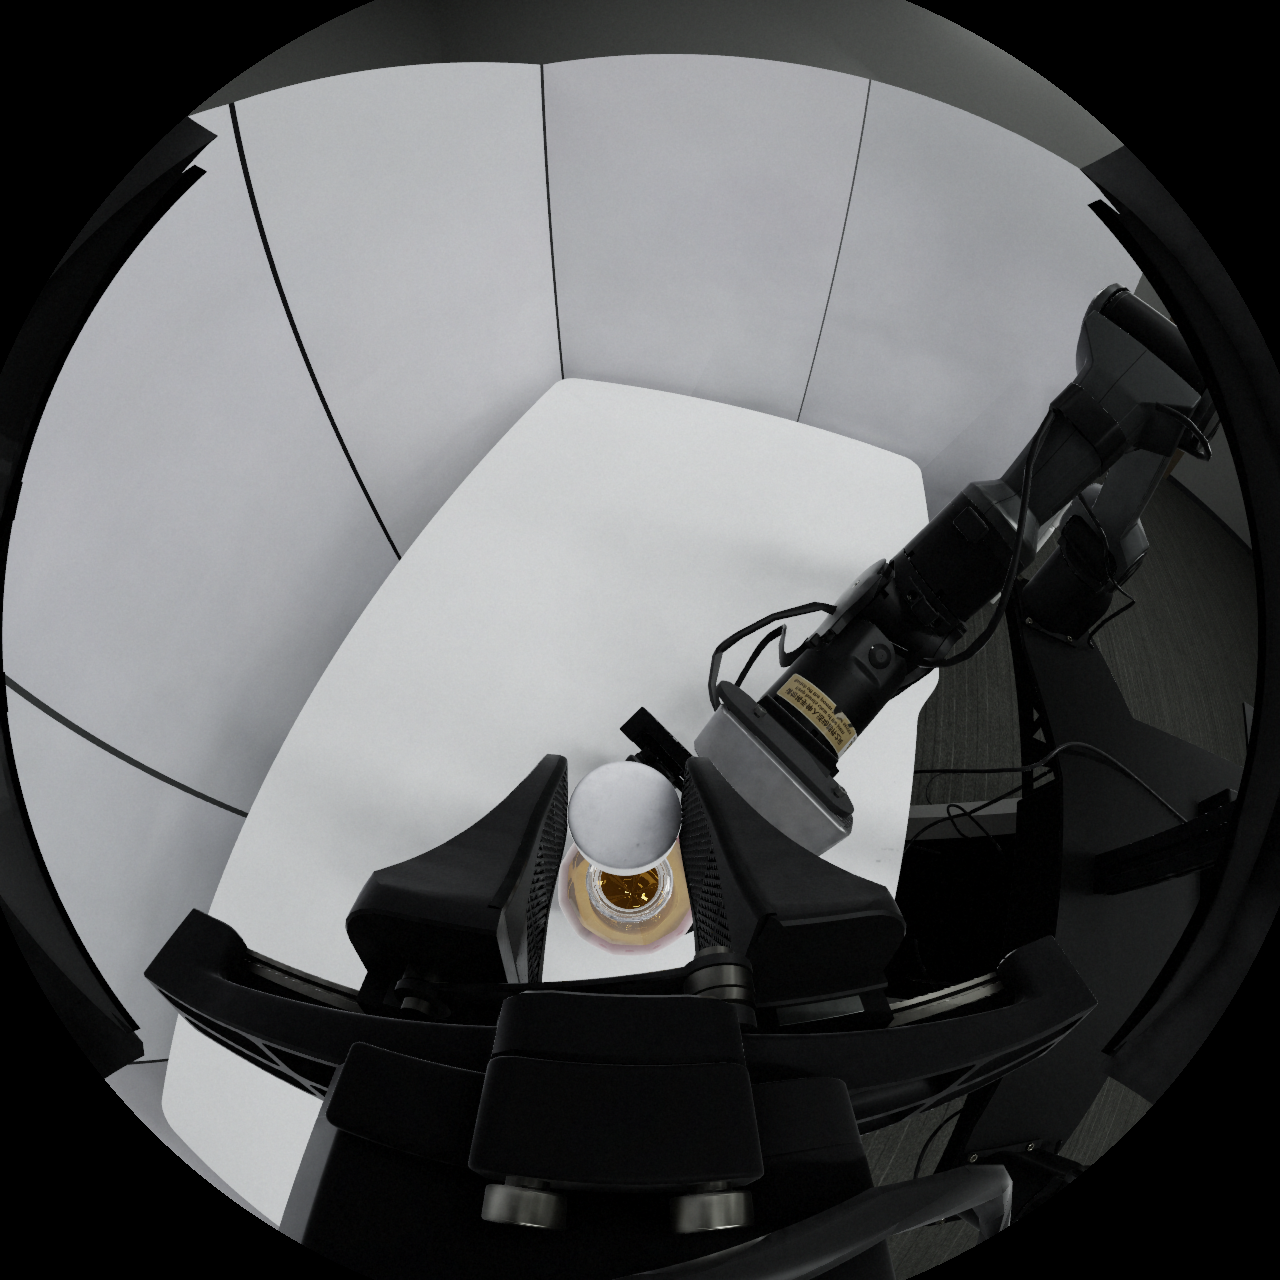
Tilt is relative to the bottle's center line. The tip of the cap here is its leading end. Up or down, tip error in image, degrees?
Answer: Down 5°

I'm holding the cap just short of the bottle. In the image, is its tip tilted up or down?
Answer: Down

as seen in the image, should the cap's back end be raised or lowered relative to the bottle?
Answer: it should be lowered.

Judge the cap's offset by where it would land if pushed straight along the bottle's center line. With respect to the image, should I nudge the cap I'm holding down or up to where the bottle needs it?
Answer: down

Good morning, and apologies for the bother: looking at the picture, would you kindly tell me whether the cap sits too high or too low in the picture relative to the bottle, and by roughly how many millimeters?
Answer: Too high, by 14.8 mm

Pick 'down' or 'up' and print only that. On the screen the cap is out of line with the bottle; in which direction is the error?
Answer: up

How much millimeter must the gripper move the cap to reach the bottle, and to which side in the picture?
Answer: 0.8 mm to the right

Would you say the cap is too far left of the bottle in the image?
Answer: Yes

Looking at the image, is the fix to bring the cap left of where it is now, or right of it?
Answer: The fix is to bring it right.
